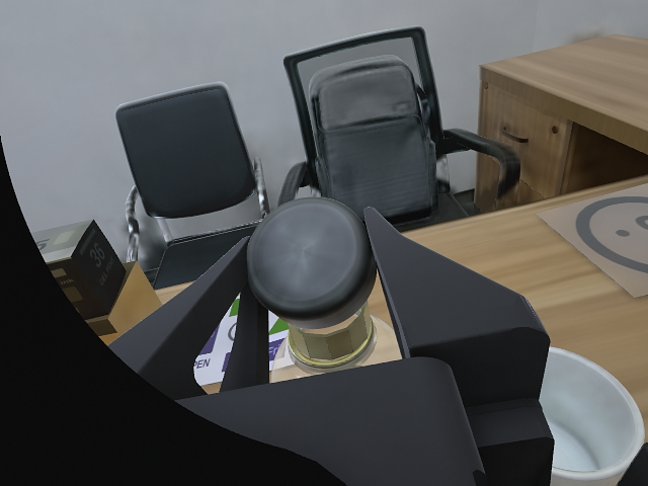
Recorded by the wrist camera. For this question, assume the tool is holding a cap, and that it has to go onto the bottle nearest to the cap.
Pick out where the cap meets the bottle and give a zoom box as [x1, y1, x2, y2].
[130, 226, 390, 486]
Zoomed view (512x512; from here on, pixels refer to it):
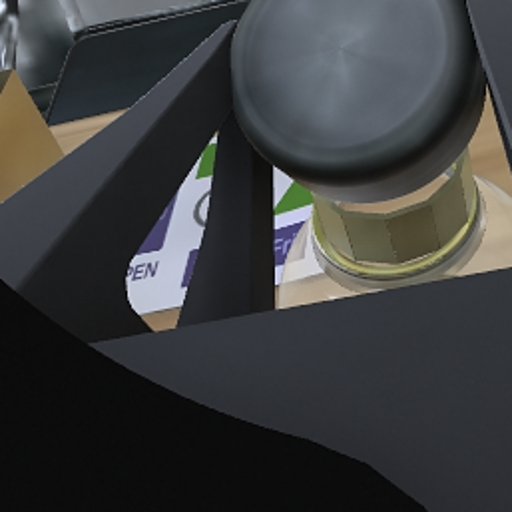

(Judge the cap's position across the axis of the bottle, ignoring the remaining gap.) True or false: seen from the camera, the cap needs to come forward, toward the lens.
False

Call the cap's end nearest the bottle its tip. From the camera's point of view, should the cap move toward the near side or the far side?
Toward the far side.

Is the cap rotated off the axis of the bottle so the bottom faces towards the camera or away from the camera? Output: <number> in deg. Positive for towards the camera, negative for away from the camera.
-28.8

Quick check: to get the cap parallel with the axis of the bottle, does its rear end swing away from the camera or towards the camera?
Away

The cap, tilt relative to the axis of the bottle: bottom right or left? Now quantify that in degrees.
Right, 9.1 deg

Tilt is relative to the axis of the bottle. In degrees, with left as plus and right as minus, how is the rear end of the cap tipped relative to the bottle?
+9.1°

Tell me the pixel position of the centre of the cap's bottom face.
(369, 86)

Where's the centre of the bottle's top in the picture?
(384, 154)

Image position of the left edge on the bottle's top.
(304, 175)

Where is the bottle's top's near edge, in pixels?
(400, 216)

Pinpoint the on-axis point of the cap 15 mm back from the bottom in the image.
(346, 55)

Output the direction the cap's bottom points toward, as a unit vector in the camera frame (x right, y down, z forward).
[0.23, 0.39, 0.89]

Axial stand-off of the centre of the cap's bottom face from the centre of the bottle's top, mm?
31.0 mm

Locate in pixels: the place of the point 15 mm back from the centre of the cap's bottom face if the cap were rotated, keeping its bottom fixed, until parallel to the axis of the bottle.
(352, 17)

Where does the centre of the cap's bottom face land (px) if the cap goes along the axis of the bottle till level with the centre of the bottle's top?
(398, 203)
